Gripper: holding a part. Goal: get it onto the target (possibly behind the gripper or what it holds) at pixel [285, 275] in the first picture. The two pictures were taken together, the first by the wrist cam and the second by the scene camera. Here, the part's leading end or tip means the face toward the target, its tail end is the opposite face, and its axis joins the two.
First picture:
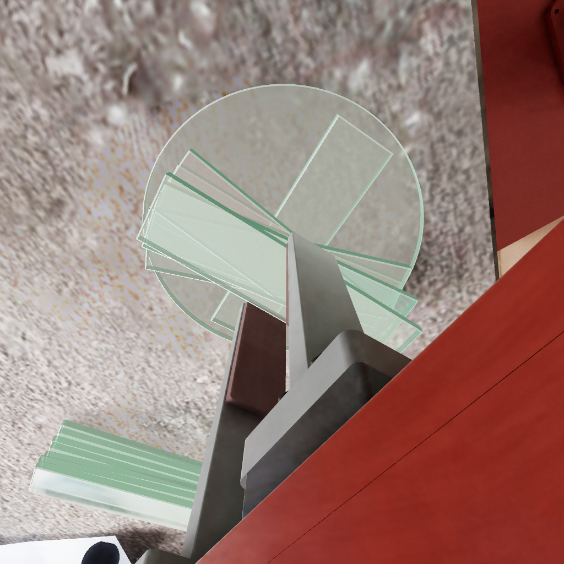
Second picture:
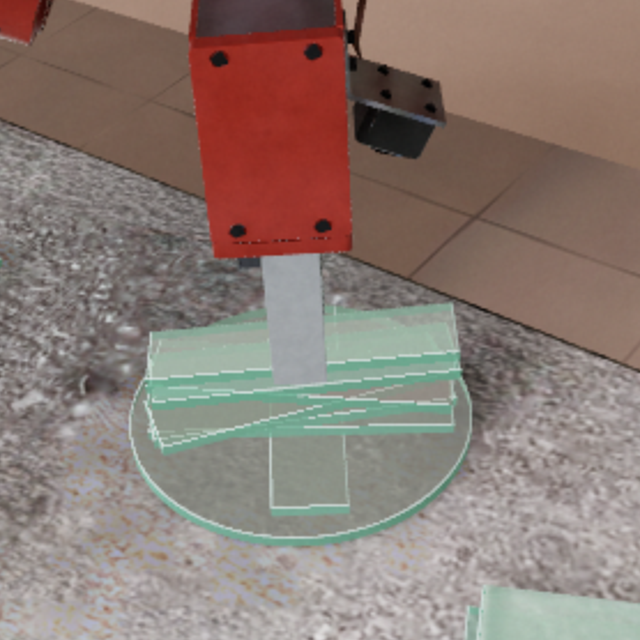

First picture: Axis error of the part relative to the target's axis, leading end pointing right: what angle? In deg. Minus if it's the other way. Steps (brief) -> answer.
Leading end at x=285, y=282
10 mm back along its center line: x=284, y=294
If it were straight, that would be at x=285, y=294
The difference has a component of 1.6 px left
At about 2.52 px/mm, that's 1.6 / 2.52 = 0.6 mm
Its tail end leans asin(0.6 / 10) = 3° that way, so its leading end points right
Answer: +3

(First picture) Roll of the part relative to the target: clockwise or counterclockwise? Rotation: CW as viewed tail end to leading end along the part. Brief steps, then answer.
Across its leading end, its midline runs from x=154, y=205 to x=397, y=348
Matched to the target, that would run from x=148, y=218 to x=406, y=339
So it's rolled about 6° clockwise
Answer: clockwise

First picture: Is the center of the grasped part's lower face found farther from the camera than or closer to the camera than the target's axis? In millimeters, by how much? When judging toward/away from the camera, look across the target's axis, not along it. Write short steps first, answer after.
The first picture: leading end at x=285, y=282, target at x=285, y=275
The second picture: leading end at x=300, y=349, target at x=300, y=361
Let g be the gap along the axis, d the offset away from the first picture's camera, and s the offset to the right in the first picture
s ≈ -0.1 mm
In the first picture it looks 3.0 mm out along the axis: 0.47 g + 0.89 d = 3.0
In the second picture it looks 4.6 mm out along the axis: 0.75 g - 0.56 d + 0.35 s = 4.6
Solving: g = 6.2 mm, d = 0.1 mm
Answer: 0.1 mm farther

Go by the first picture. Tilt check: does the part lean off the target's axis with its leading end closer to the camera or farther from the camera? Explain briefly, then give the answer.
If it were straight, the part would be seen about 29° from end-on
It's seen about 27° from end-on
Its tail end leans 29 - 27 = 2° closer to the camera, so its leading end points farther from the camera
Answer: farther
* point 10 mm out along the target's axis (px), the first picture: x=285, y=286
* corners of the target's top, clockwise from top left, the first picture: x=160, y=182, x=419, y=301, x=382, y=347, x=139, y=247
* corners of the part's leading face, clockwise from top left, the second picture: x=152, y=339, x=452, y=310, x=460, y=360, x=147, y=388
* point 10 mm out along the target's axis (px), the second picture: x=299, y=342
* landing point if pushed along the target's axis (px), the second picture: x=300, y=361
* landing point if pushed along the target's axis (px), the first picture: x=285, y=275

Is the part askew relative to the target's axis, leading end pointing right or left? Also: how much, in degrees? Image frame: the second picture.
4° right
